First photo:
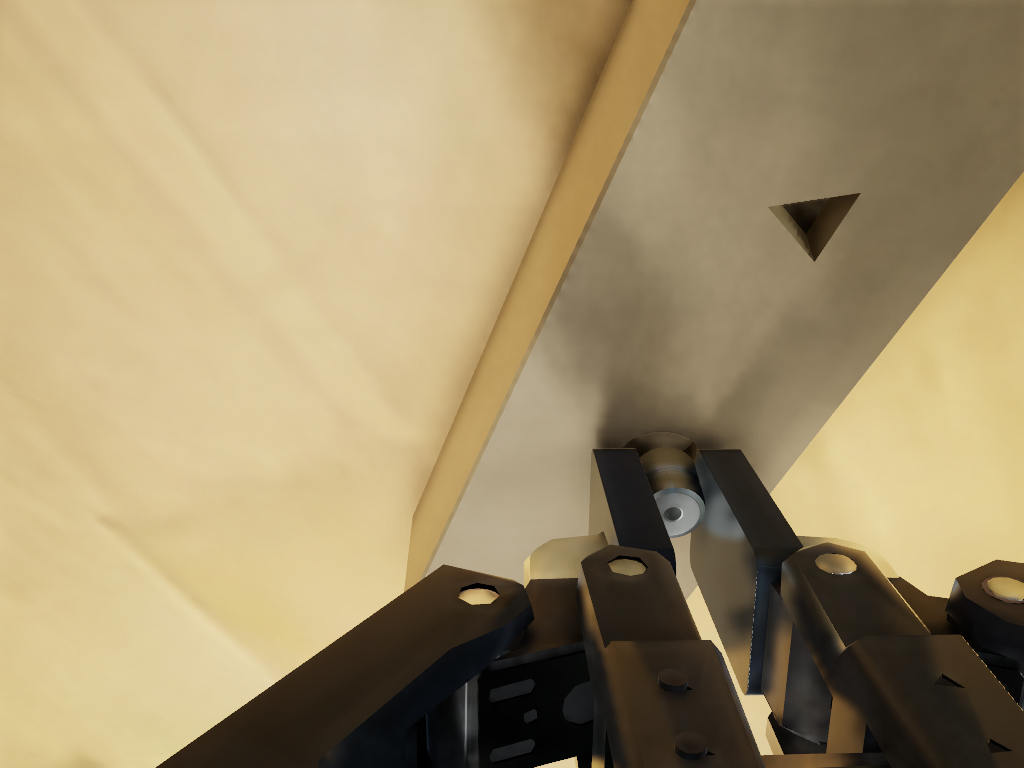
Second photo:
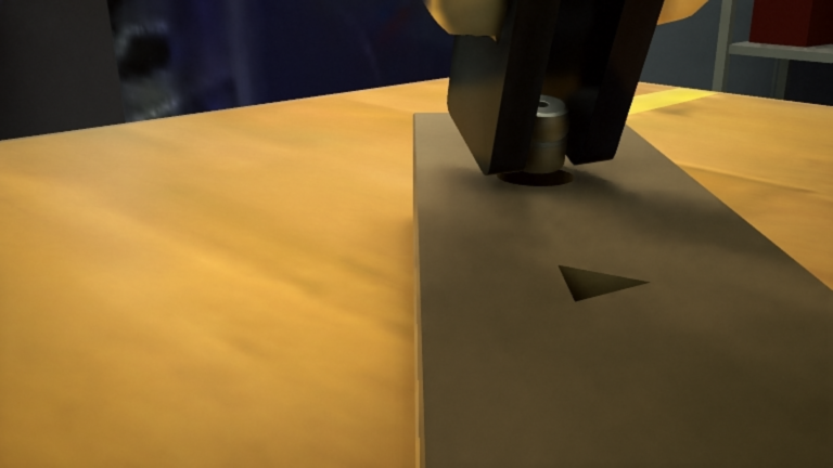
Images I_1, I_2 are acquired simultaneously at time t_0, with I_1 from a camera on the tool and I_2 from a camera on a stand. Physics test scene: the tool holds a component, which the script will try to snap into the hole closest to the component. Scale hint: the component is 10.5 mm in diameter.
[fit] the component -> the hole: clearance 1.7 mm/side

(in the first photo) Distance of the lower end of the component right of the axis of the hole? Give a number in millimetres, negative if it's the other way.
+0.5

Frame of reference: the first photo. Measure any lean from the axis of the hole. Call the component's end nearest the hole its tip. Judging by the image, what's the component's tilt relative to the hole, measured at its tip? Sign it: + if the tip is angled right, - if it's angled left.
-4°

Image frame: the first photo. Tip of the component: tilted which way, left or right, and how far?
4° to the left

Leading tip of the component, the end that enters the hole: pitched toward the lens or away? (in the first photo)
Away
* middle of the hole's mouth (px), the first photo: [658, 460]
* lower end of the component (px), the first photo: [663, 472]
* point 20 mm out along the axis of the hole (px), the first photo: [669, 558]
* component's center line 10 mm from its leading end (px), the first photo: [672, 510]
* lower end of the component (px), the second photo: [534, 161]
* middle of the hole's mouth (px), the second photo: [535, 176]
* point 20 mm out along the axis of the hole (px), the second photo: [540, 63]
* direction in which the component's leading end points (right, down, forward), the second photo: [-0.03, 0.86, 0.52]
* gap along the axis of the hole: 2.8 mm
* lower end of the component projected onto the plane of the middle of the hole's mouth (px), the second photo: [533, 176]
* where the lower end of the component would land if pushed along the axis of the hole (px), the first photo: [661, 459]

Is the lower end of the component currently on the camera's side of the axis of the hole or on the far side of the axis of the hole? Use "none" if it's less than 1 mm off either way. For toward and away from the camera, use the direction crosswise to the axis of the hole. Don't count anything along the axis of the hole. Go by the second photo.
none
